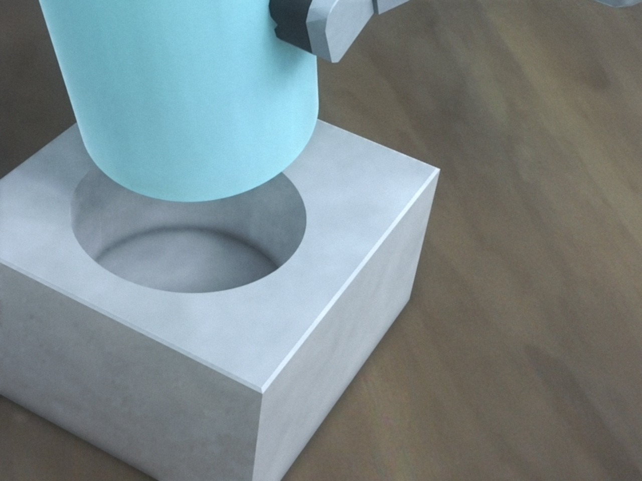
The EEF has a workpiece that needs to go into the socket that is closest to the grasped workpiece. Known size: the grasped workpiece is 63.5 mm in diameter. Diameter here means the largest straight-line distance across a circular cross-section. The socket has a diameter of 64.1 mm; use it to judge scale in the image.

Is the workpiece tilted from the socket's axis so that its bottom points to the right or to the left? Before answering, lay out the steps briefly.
Bottom at (199, 108)
30 mm back along its center line: (185, 24)
If it were straight, that would be at (204, 9)
The difference has a component of 18.6 px to the left
At about 4.09 px/mm, that's 18.6 / 4.09 = 4.5 mm
Its back end leans asin(4.5 / 30) = 9° that way, so its bottom points to the right
Final answer: right
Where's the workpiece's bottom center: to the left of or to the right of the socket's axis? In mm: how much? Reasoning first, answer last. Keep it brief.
Bottom at (199, 108), socket at (189, 210)
Gap along the axis ≈ 24.8 mm
Pushed straight in, it lands at (196, 180)
Its miss has a component of 5.0 px to the right
Scale that way ≈ 3.63 px/mm
Offset = 5.0 / 3.63 = 1.4 mm
Final answer: right, 1.4 mm
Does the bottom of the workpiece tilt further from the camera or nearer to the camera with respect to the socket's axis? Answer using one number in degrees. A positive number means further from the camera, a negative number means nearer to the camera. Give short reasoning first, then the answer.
If it were straight, the workpiece would be seen about 55° from end-on
It's seen about 43° from end-on
Its back end leans 55 - 43 = 12° nearer to the camera, so its bottom points further from the camera
Final answer: 12
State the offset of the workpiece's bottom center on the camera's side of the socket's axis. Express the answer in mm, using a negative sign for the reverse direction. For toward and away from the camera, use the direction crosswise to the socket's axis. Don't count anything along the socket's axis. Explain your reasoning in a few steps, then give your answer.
Bottom at (199, 108), socket at (189, 210)
Gap along the axis ≈ 24.8 mm
Pushed straight in, it lands at (196, 180)
Its miss has a component of 29.9 px further from the camera
Scale that way ≈ 2.3 px/mm
Offset = 29.9 / 2.3 = 13.0 mm
Final answer: -13.0
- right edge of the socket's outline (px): (306, 215)
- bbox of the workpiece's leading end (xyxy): [80, 26, 317, 201]
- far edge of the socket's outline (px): (193, 139)
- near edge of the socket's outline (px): (185, 293)
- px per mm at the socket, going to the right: 3.7
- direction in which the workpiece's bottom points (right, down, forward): [0.03, 0.58, 0.81]
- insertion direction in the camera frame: [-0.11, 0.74, 0.66]
